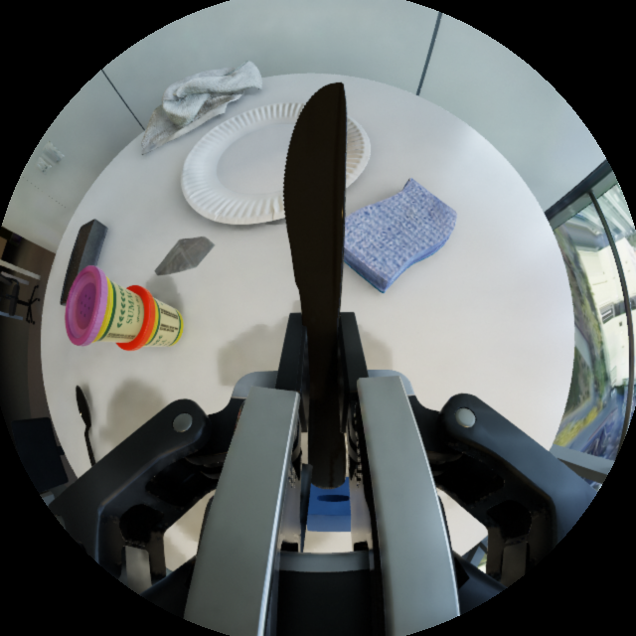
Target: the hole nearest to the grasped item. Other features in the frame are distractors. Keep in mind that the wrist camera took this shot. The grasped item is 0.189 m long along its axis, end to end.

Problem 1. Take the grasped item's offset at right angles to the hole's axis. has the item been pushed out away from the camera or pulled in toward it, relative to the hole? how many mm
pulled in toward the camera, 7.4 mm
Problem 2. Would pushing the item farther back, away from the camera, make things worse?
No
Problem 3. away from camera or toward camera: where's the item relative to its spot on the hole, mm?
toward camera, 7.4 mm
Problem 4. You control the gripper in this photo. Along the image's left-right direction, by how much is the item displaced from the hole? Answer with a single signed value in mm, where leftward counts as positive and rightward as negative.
+4.0 mm
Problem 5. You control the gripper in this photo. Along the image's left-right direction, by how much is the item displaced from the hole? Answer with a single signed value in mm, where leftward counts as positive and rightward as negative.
+4.0 mm
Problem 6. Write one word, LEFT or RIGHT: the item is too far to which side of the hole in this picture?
LEFT
